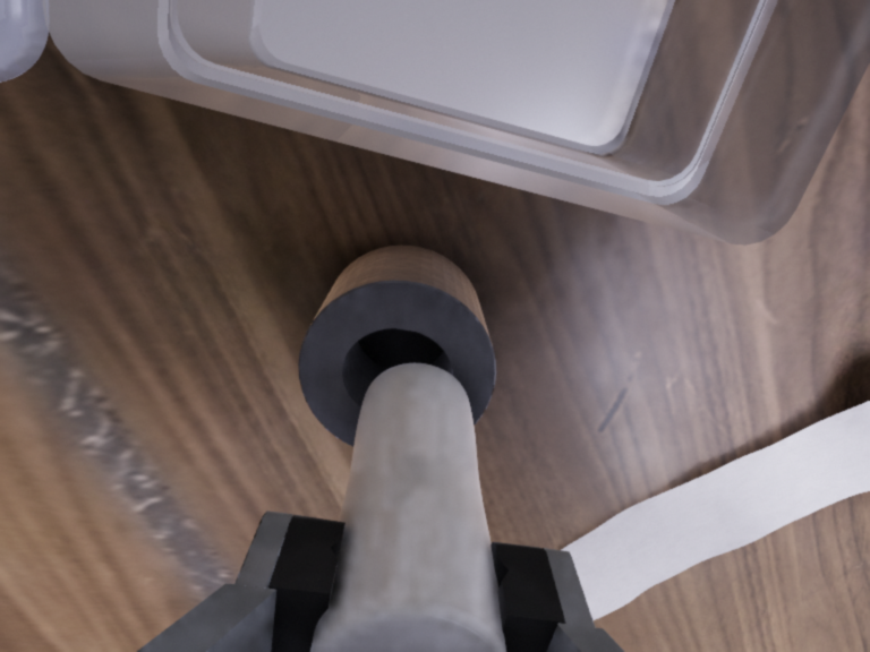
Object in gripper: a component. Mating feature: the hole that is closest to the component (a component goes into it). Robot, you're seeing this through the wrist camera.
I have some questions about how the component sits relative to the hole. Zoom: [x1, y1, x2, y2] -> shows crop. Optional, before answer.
[140, 132, 660, 652]
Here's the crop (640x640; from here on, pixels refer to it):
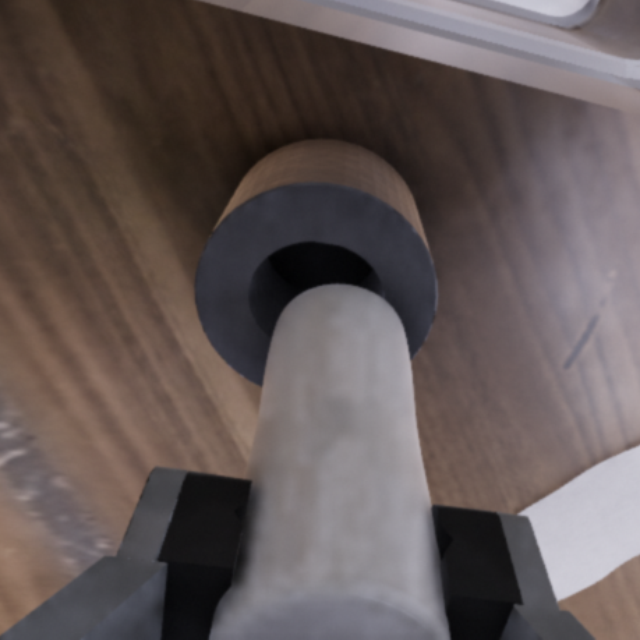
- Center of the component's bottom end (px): (340, 335)
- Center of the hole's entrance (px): (316, 299)
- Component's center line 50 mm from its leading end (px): (335, 493)
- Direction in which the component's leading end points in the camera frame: [-0.02, -0.39, 0.92]
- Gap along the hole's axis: 2 mm

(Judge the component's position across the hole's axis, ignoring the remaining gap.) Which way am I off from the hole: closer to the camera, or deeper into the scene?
Deeper into the scene.

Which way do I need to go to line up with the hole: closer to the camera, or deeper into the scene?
Closer to the camera.

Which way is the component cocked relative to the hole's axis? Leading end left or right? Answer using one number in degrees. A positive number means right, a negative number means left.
0

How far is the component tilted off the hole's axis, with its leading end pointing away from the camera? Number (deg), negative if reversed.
-1

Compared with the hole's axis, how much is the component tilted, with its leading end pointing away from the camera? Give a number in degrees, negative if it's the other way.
-1
